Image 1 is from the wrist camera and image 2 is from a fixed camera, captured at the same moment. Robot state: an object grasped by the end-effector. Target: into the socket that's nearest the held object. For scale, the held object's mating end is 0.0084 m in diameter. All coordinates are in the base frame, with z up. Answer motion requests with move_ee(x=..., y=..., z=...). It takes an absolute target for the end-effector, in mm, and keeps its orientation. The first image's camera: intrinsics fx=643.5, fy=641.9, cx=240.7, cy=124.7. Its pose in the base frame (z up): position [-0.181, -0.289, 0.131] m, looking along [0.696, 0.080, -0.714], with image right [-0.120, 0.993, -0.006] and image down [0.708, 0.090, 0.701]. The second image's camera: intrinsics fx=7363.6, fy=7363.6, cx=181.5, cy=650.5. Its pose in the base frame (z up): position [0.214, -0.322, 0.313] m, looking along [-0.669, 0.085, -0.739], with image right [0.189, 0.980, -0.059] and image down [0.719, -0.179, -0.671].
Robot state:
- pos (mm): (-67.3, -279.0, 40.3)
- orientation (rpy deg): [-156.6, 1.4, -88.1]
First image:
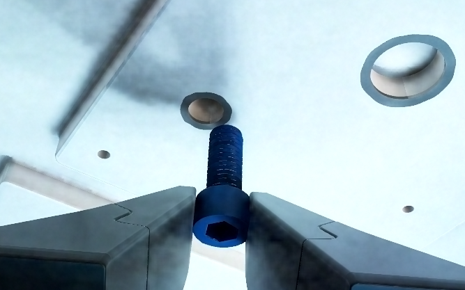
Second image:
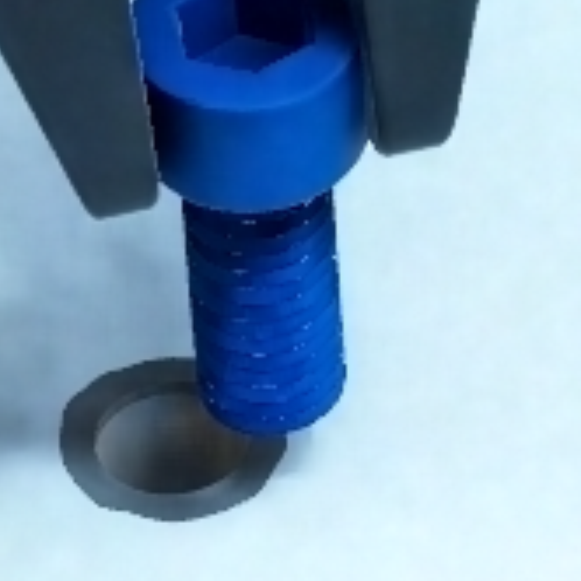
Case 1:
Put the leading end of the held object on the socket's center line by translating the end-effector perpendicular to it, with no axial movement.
move_ee(x=-69.9, y=-284.5, z=40.3)
